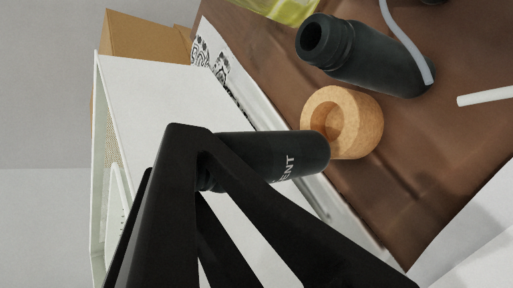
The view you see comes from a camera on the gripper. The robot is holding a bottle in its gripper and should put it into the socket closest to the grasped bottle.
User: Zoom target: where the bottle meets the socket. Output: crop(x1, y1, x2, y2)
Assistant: crop(190, 50, 400, 260)
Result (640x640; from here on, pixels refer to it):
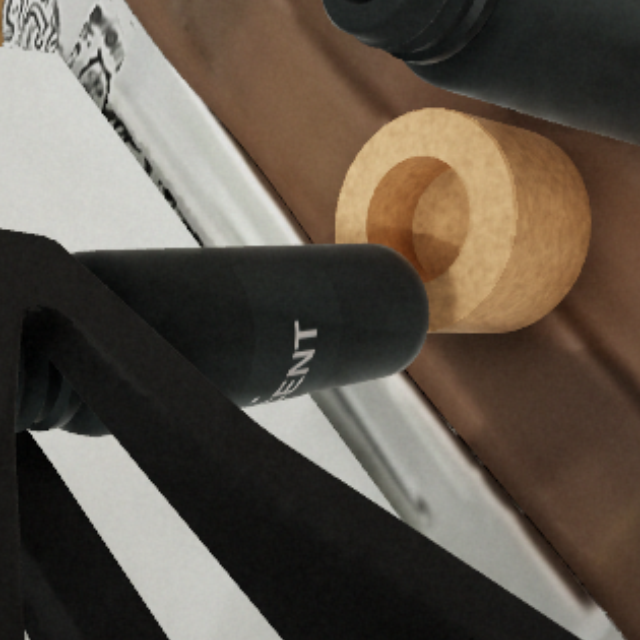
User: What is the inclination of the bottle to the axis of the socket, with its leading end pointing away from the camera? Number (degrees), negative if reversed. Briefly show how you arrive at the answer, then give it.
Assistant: If it were straight, the bottle would be seen about 41° from end-on
It's seen about 36° from end-on
Its back end leans 41 - 36 = 5° closer to the camera, so its leading end points farther from the camera
Answer: 5
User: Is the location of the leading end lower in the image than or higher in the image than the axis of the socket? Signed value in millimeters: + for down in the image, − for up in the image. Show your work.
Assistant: Leading end at [375, 310], socket at [414, 220]
Gap along the axis ≈ 17.5 mm
Pushed straight in, it lands at [438, 312]
Its miss has a component of 89.6 px down in the image
Scale that way ≈ 5.24 px/mm
Offset = 89.6 / 5.24 = 17.1 mm
Answer: 17.1
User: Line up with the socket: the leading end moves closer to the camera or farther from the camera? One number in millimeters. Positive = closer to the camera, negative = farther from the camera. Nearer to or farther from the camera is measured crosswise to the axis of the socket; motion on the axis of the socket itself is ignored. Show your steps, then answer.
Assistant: Leading end at [375, 310], socket at [414, 220]
Gap along the axis ≈ 17.5 mm
Pushed straight in, it lands at [438, 312]
Its miss has a component of 32.7 px closer to the camera
Scale that way ≈ 4.25 px/mm
Offset = 32.7 / 4.25 = 7.7 mm
Answer: -7.7
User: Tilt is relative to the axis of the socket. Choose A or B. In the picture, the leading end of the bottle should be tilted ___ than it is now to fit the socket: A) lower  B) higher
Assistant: A
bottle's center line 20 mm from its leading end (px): [300, 318]
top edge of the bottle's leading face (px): [378, 243]
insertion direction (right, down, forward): [0.80, 0.04, 0.60]
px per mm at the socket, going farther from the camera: 4.1
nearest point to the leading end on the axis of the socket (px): [352, 211]
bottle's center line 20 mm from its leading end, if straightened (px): [291, 307]
